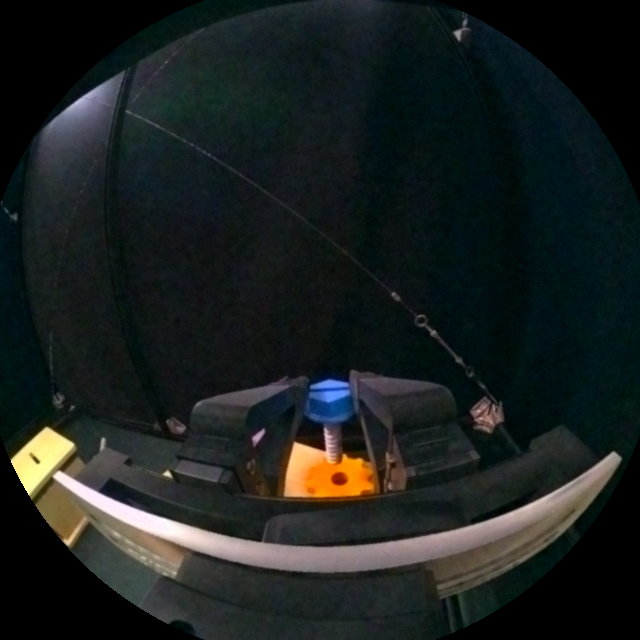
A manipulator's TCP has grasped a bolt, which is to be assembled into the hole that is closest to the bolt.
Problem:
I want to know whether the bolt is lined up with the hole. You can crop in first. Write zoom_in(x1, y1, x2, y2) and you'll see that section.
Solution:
zoom_in(280, 410, 380, 510)
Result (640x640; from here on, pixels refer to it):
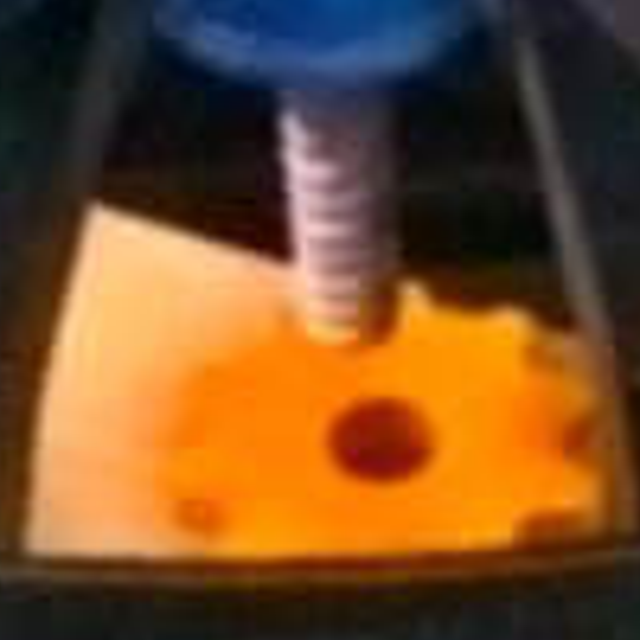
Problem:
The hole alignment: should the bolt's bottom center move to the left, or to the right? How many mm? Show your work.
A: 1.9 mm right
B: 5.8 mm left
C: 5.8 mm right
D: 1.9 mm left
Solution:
Bottom at [353, 318], hole at [383, 438]
Gap along the axis ≈ 25.1 mm
Pushed straight in, it lands at [367, 439]
Its miss has a component of 15.7 px to the left
Scale that way ≈ 8.31 px/mm
Offset = 15.7 / 8.31 = 1.9 mm
Answer: A
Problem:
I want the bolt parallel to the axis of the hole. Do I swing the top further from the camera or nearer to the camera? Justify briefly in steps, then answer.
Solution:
If it were straight, the bolt would be seen about 39° from end-on
It's seen about 44° from end-on
Its top leans 44 - 39 = 5° further from the camera, so its bottom points nearer to the camera
Answer: nearer
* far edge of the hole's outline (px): [378, 396]
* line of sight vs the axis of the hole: 35°
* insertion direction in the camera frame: [0.11, 0.95, 0.28]
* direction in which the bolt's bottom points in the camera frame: [0.08, 0.98, 0.20]
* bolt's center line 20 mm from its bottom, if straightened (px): [339, 200]
